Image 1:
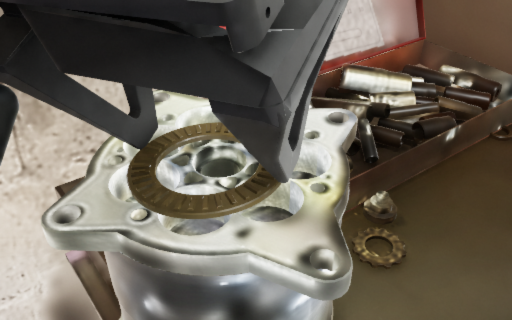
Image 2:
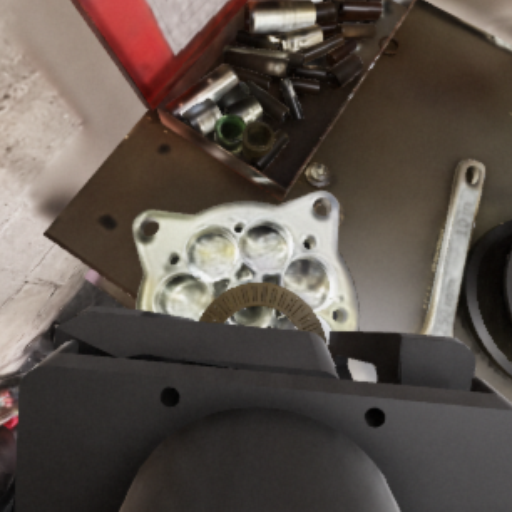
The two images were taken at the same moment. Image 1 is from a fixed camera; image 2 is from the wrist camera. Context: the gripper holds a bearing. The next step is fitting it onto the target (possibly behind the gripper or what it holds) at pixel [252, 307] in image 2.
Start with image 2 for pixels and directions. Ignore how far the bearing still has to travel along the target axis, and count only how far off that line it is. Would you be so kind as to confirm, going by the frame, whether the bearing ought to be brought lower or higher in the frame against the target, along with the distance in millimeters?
Higher, 21 mm
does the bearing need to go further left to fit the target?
yes
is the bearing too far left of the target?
no
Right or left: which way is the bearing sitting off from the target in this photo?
right
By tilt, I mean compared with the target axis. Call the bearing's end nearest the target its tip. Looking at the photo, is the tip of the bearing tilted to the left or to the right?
To the right.
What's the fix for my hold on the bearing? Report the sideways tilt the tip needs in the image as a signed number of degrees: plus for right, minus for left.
-4°
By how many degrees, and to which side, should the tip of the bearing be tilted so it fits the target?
4° to the left
